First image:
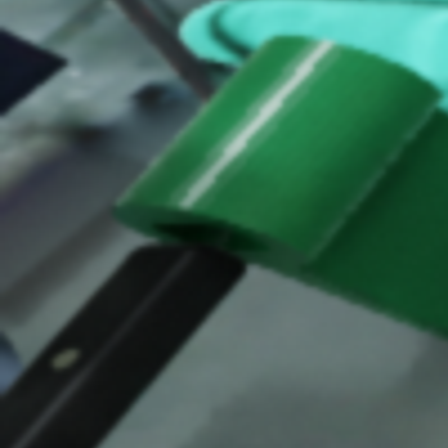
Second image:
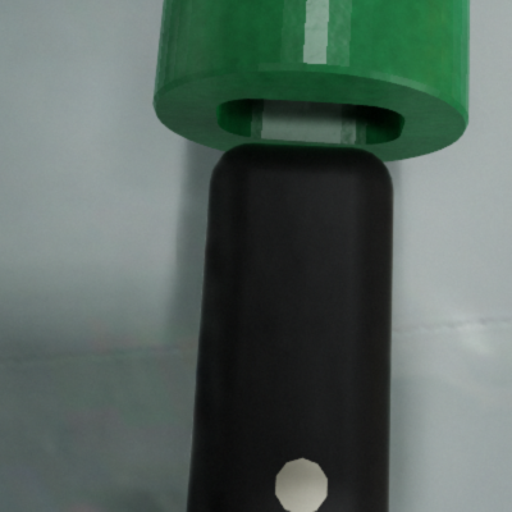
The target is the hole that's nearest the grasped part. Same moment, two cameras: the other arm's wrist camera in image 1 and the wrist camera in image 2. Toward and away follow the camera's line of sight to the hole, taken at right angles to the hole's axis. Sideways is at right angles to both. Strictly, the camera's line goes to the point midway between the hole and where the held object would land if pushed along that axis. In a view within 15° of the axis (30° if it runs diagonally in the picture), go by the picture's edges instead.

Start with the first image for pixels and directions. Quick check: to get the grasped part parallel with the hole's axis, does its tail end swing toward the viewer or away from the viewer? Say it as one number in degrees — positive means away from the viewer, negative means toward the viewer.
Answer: 1
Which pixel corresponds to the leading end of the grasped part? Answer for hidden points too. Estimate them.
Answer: (200, 249)
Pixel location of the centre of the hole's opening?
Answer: (212, 237)
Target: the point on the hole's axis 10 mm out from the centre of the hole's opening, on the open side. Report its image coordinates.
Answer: (178, 276)
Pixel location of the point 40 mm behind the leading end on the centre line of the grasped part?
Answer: (56, 414)
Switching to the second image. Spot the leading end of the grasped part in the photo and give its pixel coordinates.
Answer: (302, 152)
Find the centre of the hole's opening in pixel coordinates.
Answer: (309, 122)
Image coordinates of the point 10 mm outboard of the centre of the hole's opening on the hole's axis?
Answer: (303, 226)
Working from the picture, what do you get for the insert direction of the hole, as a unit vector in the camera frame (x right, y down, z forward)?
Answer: [0.06, -0.93, 0.37]
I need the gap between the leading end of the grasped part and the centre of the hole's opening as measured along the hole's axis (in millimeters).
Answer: 3 mm
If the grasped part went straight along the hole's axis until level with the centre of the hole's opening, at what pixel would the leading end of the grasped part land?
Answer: (304, 122)
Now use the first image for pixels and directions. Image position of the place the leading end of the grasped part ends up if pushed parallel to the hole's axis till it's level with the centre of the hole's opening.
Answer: (210, 237)
